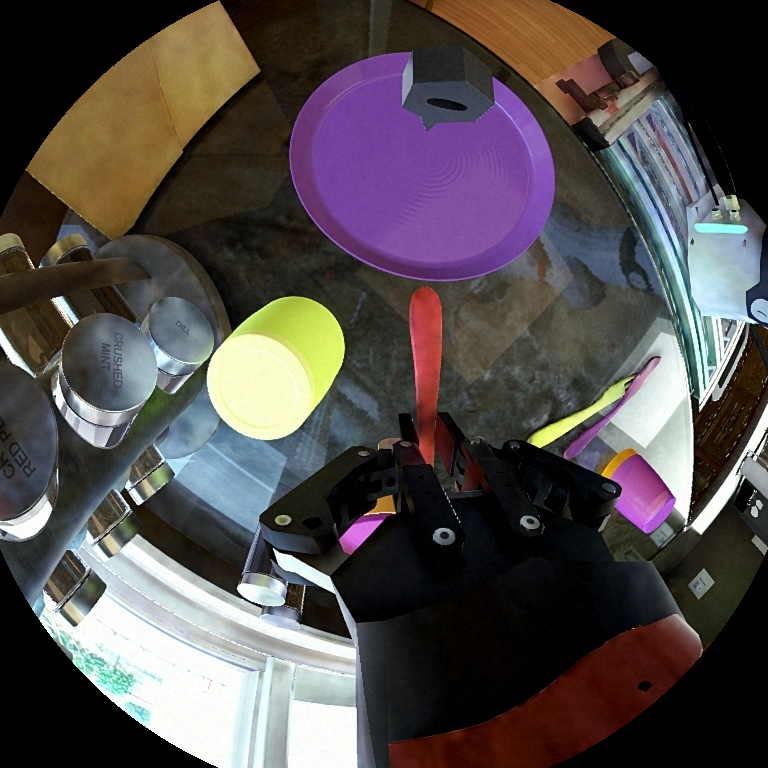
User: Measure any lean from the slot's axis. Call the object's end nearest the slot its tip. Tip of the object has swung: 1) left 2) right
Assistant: 1
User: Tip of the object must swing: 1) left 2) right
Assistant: 2
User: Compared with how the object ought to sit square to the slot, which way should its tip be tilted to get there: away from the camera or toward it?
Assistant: Toward it
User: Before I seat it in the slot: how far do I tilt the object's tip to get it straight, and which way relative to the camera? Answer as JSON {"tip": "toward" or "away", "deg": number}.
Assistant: {"tip": "toward", "deg": 10}
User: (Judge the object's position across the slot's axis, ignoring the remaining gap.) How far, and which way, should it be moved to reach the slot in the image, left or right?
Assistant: 10.0 mm right
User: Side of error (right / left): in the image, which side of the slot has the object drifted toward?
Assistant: Left
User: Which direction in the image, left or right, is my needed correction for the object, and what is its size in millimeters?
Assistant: Right, 10.0 mm
